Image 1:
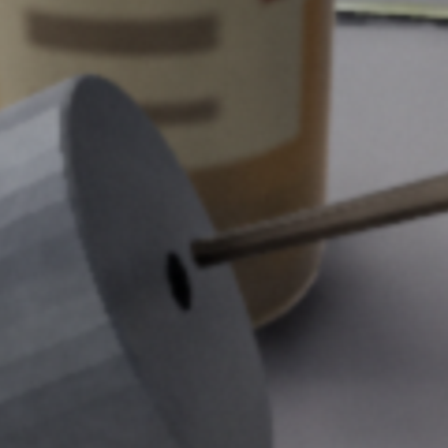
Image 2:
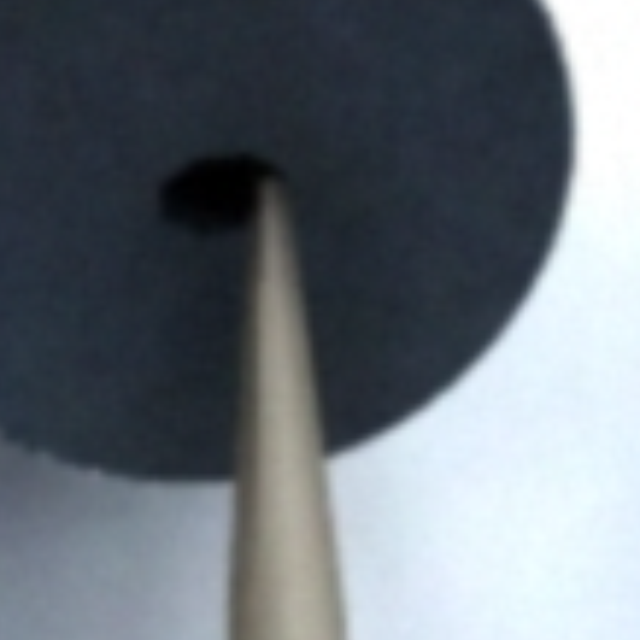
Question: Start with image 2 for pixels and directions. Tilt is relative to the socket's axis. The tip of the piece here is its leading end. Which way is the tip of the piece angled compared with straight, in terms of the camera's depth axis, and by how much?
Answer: Toward the camera, 3°
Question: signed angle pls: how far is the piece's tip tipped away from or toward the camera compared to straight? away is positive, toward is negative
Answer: -3°
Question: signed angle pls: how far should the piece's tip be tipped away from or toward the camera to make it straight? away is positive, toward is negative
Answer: +3°
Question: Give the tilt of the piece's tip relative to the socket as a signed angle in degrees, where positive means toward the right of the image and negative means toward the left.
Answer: +9°
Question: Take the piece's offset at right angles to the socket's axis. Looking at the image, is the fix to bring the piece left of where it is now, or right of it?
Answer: The fix is to bring it left.
